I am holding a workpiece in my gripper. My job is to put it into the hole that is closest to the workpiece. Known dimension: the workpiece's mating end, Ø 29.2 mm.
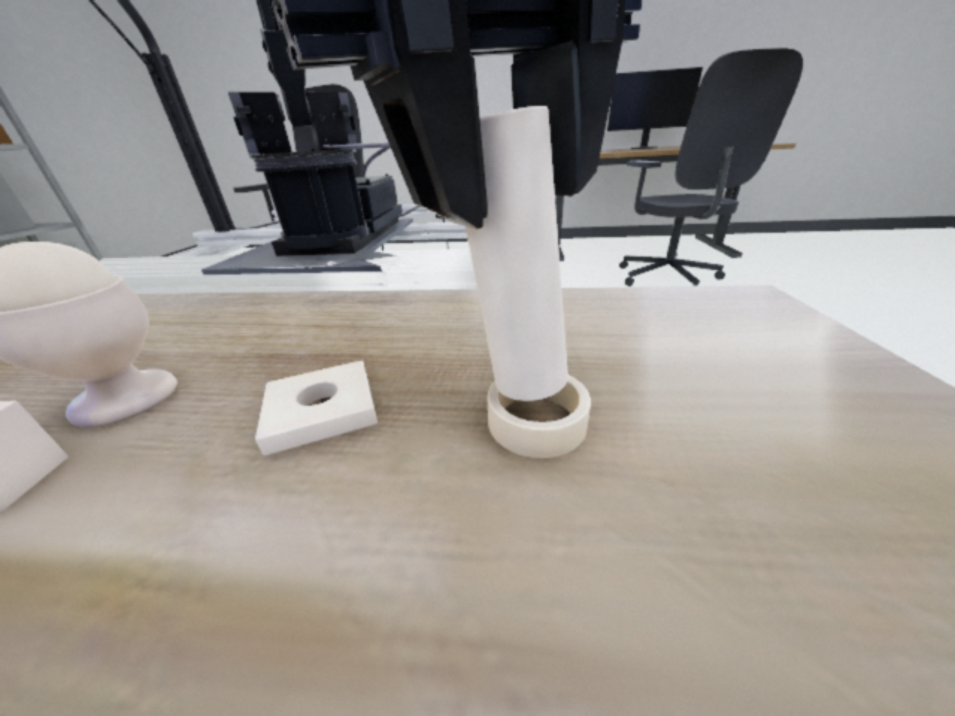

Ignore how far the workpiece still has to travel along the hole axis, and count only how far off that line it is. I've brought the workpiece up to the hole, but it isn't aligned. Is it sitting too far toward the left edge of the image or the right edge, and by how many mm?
The left edge, 3 mm
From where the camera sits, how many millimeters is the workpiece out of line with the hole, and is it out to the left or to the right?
3 mm, to the left
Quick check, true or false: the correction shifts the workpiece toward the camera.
True
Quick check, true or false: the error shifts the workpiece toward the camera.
False
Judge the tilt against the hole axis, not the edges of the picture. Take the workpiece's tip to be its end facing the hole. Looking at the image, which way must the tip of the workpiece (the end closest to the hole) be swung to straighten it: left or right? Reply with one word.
left
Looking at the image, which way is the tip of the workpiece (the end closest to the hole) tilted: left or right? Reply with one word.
right
